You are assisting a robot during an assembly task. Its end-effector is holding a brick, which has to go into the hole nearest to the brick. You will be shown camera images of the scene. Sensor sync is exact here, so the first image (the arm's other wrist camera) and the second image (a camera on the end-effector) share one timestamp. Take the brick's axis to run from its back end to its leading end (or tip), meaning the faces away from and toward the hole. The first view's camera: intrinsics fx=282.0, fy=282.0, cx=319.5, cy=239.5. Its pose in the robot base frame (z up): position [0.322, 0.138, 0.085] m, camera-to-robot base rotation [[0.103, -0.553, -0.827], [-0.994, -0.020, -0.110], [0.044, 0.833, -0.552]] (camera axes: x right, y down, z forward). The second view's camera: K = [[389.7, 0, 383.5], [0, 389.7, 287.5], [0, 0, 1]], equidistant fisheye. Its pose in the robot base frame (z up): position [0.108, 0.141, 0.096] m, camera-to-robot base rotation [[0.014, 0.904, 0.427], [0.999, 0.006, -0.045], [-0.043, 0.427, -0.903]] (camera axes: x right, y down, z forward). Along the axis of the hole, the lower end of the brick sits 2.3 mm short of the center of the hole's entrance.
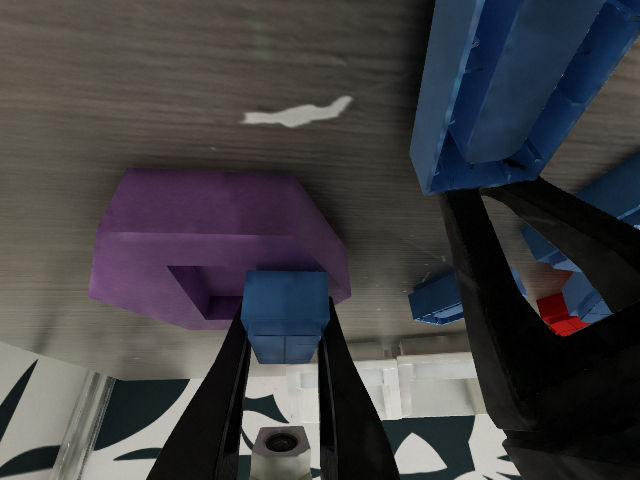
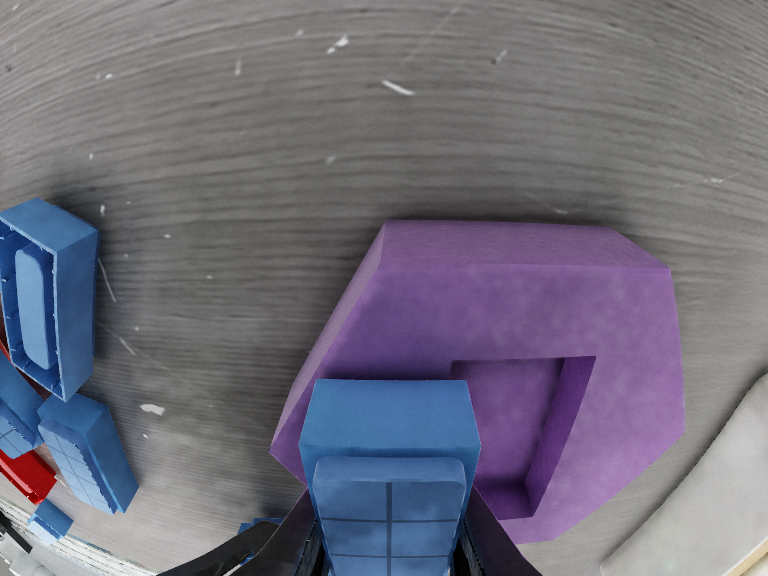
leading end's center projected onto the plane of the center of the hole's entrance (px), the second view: (390, 468)
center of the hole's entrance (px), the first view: (226, 298)
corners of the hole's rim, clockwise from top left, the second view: (451, 360), (596, 355), (533, 516), (430, 523)
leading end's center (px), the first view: (286, 300)
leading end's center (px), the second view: (390, 474)
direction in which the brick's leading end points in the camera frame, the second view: [0.03, -0.41, 0.91]
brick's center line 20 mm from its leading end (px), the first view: (285, 342)
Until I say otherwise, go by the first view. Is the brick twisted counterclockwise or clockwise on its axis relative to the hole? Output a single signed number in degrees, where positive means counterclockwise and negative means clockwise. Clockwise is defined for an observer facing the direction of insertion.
0
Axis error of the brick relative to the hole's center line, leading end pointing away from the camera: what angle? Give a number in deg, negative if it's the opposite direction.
-1
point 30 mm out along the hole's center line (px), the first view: (216, 364)
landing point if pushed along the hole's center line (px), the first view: (286, 295)
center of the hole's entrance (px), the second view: (503, 458)
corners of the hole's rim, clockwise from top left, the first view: (166, 265), (255, 266), (265, 319), (205, 319)
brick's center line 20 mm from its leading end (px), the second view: (389, 540)
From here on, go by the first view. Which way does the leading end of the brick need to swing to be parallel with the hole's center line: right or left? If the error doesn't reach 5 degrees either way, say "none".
none
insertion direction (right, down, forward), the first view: [-0.04, -0.83, 0.55]
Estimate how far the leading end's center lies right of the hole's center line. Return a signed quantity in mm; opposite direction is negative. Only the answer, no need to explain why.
29.0
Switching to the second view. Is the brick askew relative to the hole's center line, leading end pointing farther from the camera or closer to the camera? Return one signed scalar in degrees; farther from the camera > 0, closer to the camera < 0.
1
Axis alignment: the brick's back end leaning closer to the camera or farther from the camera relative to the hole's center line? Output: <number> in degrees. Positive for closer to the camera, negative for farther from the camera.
1
